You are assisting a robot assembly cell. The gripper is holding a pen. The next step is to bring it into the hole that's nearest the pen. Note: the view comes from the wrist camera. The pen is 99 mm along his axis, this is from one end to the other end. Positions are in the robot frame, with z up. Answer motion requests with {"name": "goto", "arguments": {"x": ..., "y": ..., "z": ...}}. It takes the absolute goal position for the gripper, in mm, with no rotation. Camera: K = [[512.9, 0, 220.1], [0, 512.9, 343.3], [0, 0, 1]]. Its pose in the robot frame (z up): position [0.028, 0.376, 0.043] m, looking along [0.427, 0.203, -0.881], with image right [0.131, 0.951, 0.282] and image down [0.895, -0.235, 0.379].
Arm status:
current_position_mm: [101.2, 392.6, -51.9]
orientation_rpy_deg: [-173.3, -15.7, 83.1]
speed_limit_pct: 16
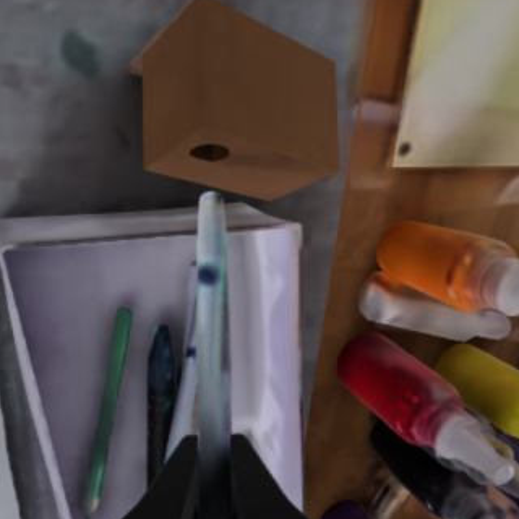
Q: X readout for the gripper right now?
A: 101.2
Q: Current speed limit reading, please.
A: 16%
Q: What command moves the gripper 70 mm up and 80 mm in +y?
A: {"name": "goto", "arguments": {"x": 101.2, "y": 472.6, "z": 18.1}}
